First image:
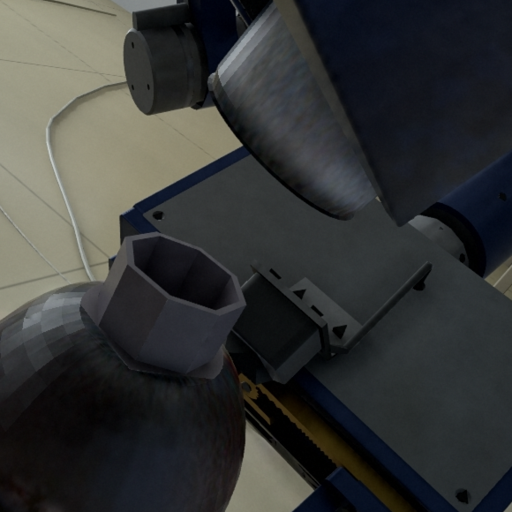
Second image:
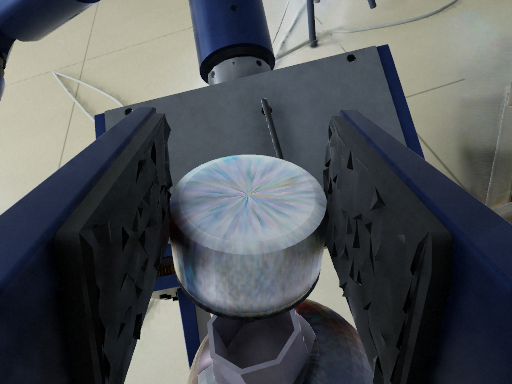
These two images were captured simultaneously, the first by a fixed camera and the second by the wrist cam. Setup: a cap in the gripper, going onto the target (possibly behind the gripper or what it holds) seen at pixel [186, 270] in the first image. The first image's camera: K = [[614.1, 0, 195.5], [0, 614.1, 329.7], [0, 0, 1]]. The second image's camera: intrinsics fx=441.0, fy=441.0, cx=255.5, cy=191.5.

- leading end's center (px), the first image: (285, 145)
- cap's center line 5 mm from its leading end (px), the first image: (307, 121)
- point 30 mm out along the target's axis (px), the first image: (263, 128)
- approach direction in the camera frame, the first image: [-0.44, 0.74, 0.51]
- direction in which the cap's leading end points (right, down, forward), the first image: [-0.62, 0.58, 0.54]
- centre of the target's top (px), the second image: (251, 326)
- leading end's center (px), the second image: (248, 259)
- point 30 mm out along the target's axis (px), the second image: (220, 258)
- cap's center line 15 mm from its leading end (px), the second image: (247, 207)
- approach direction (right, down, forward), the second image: [0.23, 0.72, 0.66]
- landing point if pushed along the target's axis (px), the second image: (275, 329)
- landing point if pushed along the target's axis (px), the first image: (200, 292)
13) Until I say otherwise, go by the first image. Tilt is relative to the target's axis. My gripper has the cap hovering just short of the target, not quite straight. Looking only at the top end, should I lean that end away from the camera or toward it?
Away from the camera.
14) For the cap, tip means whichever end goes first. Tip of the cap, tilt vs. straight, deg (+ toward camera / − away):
-4°
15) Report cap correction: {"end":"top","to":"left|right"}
{"end":"top","to":"left"}
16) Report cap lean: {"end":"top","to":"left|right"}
{"end":"top","to":"right"}
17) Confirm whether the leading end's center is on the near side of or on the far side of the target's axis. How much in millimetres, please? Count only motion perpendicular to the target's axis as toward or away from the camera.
near side, 5.2 mm
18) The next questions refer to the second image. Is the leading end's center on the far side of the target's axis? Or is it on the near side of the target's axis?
near side
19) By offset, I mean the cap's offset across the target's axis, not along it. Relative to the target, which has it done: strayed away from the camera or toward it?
toward
